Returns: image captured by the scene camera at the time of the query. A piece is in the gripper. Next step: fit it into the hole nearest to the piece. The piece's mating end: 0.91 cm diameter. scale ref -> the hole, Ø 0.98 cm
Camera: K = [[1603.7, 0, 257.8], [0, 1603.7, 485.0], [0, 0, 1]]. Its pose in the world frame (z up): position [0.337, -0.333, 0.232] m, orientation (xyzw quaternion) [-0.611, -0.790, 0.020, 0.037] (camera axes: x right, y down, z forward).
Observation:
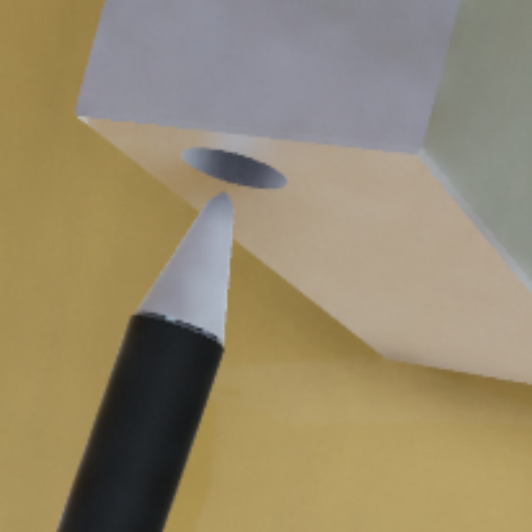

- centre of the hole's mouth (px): [234, 168]
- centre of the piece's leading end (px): [225, 193]
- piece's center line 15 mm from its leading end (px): [172, 346]
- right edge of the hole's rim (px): [287, 183]
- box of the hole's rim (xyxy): [181, 148, 287, 188]
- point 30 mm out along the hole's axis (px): [148, 491]
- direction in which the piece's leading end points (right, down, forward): [0.31, -0.95, 0.08]
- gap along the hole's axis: 1.5 mm
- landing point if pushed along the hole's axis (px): [229, 177]
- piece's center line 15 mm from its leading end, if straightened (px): [183, 349]
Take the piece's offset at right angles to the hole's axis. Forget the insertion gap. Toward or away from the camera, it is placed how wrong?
Too far away from the camera
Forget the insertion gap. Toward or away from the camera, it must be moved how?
Toward the camera
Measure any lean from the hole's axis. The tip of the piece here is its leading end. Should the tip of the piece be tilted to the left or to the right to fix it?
The tip should be tilted to the left.
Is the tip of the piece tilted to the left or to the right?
The tip is tilted to the right.
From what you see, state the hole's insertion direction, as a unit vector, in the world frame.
[-1.00, 0.00, 0.00]
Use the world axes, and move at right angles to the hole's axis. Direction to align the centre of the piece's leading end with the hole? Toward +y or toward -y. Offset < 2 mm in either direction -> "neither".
neither
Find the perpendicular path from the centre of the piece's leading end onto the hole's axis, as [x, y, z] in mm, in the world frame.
[0.0, 0.4, 3.2]
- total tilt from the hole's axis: 4°
